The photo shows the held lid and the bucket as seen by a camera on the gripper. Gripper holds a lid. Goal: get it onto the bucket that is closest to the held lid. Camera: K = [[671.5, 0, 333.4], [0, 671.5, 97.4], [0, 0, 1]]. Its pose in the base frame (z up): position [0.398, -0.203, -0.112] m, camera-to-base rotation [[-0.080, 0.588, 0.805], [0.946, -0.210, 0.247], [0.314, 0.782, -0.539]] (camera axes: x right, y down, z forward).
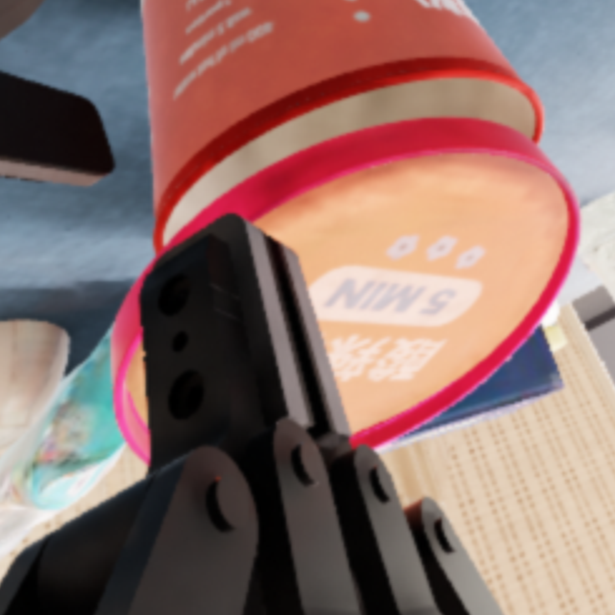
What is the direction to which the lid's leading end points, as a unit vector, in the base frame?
[0.25, -0.02, -0.97]
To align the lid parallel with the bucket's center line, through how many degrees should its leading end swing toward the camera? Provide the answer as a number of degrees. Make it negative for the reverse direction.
13.8
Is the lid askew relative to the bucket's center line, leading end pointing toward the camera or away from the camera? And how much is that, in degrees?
Away, 13.8 deg
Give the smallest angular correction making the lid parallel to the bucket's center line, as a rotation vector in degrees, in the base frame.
[1, 14, 0]
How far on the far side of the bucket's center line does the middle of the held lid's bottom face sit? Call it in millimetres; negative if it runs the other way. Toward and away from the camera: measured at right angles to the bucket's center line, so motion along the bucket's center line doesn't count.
0.8
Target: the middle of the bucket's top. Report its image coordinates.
(359, 202)
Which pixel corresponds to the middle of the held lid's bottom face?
(353, 295)
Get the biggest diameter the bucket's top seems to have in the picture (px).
414 px
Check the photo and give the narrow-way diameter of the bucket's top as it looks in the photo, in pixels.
169 px
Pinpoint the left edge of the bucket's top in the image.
(167, 274)
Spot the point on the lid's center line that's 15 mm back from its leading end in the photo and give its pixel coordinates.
(375, 346)
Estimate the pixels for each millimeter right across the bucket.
3.6
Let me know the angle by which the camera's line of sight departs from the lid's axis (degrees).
59.5 deg
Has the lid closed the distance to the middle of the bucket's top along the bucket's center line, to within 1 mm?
No
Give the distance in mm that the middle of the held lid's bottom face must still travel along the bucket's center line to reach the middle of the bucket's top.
23.6 mm
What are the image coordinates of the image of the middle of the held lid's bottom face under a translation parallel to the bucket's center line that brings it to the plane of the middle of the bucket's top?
(325, 216)
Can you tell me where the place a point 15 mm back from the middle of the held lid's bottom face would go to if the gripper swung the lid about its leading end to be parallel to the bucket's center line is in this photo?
(373, 352)
